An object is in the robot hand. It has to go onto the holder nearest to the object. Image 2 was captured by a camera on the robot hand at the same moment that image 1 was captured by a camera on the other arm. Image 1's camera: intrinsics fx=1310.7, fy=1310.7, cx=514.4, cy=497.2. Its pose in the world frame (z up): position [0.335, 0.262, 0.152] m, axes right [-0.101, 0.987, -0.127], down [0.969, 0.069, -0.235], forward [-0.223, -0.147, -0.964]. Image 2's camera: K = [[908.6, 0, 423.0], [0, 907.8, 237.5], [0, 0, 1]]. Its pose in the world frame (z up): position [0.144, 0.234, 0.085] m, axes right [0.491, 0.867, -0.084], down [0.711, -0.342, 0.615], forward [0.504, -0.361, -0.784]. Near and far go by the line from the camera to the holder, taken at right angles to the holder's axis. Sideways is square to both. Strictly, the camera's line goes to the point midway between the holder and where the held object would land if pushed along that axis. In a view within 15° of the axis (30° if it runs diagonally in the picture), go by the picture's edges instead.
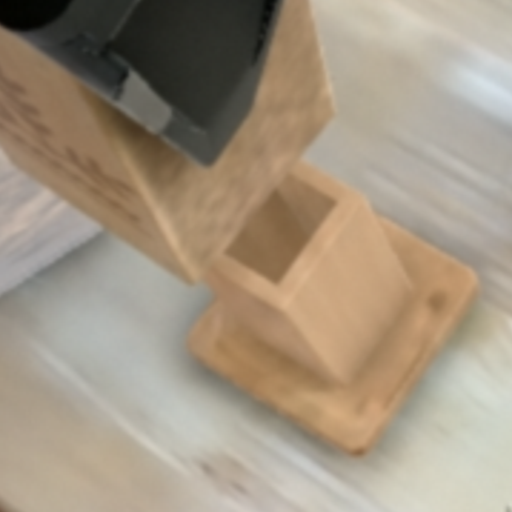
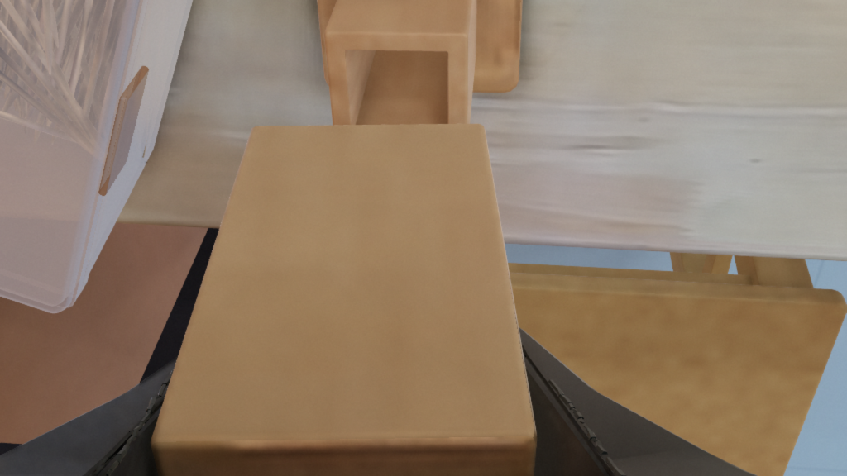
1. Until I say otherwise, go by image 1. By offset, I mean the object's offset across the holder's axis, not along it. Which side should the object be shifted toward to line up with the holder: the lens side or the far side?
the far side
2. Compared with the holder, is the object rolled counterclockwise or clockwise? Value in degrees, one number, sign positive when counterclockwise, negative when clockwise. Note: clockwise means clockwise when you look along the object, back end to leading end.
-1
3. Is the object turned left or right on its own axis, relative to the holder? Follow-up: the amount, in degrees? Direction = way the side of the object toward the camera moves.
left, 1°
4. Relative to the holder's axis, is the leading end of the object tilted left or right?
left
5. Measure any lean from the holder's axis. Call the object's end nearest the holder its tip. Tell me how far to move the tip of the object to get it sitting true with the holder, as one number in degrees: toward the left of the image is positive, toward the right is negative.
-7°
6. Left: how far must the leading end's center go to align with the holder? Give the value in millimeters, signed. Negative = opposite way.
-4.9
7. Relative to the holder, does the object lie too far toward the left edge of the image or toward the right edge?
It lies too far toward the left edge.
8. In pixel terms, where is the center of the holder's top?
(265, 218)
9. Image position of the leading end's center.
(175, 137)
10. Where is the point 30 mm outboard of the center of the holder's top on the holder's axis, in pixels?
(215, 148)
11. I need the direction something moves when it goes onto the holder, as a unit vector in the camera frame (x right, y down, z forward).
[0.13, 0.24, 0.96]
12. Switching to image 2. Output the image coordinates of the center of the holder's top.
(398, 95)
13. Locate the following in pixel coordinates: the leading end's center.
(372, 223)
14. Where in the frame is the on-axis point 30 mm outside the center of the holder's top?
(381, 170)
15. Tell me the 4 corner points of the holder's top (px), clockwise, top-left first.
(321, 30), (469, 32), (468, 156), (333, 152)
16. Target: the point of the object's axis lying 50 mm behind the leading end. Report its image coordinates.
(363, 404)
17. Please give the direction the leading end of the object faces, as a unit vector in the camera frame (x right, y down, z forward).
[-0.02, -0.54, 0.84]
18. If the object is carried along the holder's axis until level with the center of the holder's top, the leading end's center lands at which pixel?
(395, 115)
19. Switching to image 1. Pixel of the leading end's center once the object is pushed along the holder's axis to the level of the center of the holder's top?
(248, 235)
